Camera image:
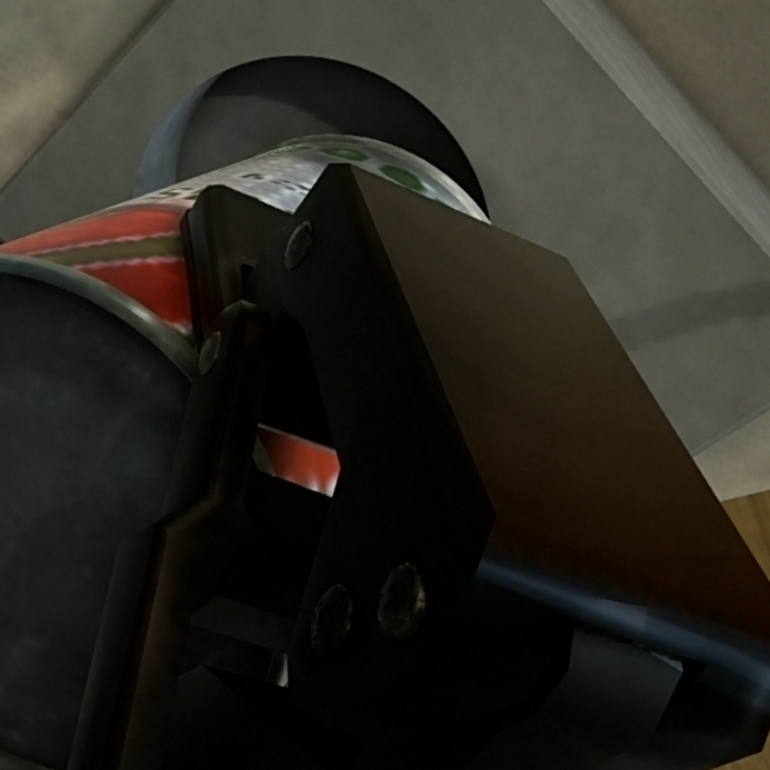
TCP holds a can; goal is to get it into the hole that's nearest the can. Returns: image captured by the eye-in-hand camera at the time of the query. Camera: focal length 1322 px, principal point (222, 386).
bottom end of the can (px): (338, 323)
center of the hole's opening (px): (303, 244)
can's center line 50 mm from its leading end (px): (231, 398)
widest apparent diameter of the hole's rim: 375 px
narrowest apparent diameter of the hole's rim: 340 px
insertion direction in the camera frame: [0.33, -0.42, 0.84]
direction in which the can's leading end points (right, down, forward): [0.43, -0.29, 0.85]
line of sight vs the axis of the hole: 25°
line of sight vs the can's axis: 26°
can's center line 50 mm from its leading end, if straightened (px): (260, 436)
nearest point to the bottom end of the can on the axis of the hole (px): (292, 257)
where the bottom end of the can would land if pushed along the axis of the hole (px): (348, 308)
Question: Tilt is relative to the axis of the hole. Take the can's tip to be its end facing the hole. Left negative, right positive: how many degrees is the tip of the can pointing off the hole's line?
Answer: 6°
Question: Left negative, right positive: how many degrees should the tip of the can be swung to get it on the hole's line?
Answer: -6°
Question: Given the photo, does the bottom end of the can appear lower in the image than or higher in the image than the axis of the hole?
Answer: lower
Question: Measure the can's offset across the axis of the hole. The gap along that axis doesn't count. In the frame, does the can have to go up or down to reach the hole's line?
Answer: It has to go up in the frame.
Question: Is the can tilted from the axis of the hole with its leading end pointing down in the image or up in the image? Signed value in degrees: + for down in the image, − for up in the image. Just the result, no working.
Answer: 7
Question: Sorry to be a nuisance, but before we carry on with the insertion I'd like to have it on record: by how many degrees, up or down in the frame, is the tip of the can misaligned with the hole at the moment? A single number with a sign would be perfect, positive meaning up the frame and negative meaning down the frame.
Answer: -7°
